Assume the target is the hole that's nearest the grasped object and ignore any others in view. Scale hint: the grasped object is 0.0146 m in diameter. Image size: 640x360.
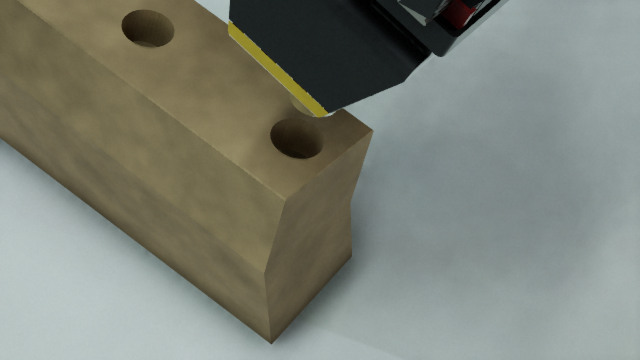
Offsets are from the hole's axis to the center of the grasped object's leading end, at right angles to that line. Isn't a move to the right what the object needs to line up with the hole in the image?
No

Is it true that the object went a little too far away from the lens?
Yes

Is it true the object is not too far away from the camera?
No

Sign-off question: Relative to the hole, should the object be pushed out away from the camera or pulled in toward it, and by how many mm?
In toward the camera, 7.6 mm
